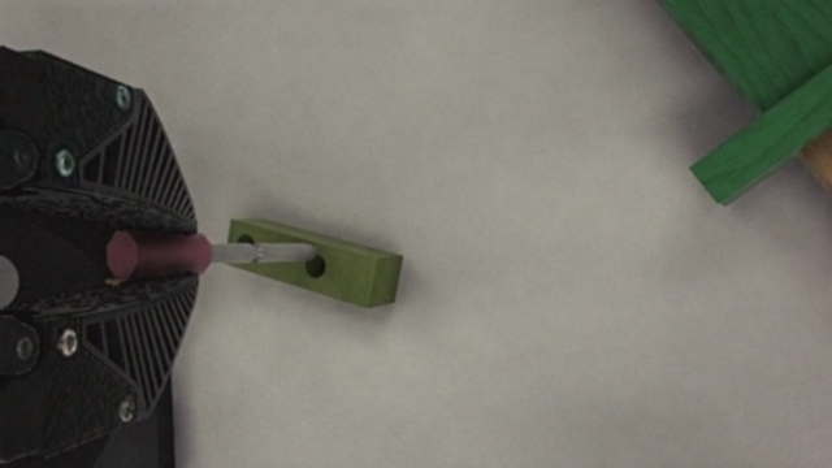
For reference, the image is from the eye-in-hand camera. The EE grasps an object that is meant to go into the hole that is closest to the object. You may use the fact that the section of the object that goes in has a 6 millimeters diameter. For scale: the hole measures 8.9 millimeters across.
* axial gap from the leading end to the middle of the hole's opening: 0 mm
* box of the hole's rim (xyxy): [305, 253, 325, 278]
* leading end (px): (314, 252)
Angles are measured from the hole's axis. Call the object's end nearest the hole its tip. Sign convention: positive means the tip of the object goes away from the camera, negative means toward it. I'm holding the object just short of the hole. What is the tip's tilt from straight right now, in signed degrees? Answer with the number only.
-3
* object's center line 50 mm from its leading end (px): (210, 253)
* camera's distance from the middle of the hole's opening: 25.6 cm
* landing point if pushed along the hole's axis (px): (315, 252)
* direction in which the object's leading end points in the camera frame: [0.49, 0.01, 0.87]
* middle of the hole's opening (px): (315, 266)
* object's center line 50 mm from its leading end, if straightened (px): (217, 259)
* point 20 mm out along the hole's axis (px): (281, 269)
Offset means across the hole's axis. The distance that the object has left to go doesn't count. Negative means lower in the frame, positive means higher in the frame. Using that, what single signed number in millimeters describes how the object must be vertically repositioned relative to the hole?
-5 mm
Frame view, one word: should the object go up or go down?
down
